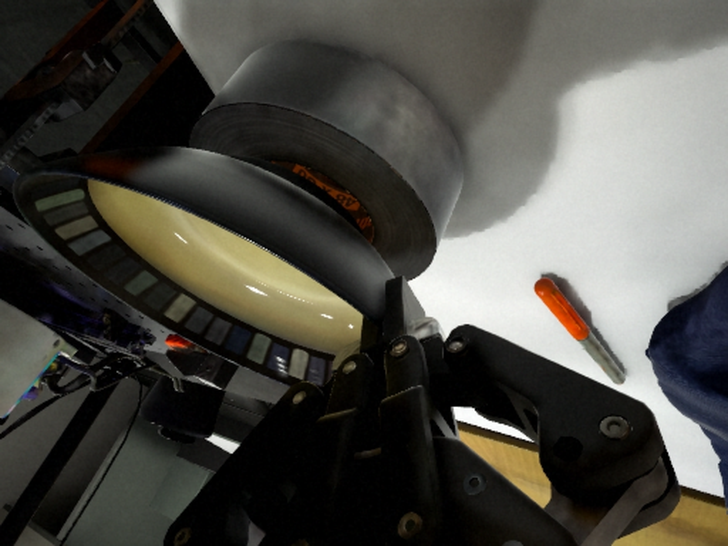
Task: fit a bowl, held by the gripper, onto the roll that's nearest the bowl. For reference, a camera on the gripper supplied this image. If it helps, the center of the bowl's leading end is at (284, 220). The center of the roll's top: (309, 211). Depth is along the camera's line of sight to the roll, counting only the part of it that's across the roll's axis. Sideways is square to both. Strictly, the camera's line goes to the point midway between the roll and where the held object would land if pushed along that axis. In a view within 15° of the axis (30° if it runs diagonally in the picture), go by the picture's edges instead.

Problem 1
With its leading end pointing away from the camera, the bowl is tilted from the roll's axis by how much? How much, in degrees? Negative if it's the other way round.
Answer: -1
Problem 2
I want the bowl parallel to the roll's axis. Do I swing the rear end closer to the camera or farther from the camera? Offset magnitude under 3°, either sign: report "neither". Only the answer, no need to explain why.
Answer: neither
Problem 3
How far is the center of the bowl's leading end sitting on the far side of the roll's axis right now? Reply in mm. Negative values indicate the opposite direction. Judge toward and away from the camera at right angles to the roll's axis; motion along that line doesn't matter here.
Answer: -6.0
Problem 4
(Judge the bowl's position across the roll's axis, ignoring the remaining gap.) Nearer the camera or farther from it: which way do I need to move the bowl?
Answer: Farther from it.
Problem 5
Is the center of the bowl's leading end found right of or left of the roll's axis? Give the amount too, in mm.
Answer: 9.3 mm left
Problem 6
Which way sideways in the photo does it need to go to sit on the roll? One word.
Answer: right
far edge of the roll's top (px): (281, 257)
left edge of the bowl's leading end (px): (201, 172)
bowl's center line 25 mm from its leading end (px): (262, 258)
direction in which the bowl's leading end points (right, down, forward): [0.38, -0.82, 0.43]
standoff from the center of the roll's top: 15.7 mm
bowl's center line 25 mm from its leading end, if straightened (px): (262, 258)
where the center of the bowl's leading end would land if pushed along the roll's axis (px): (297, 198)
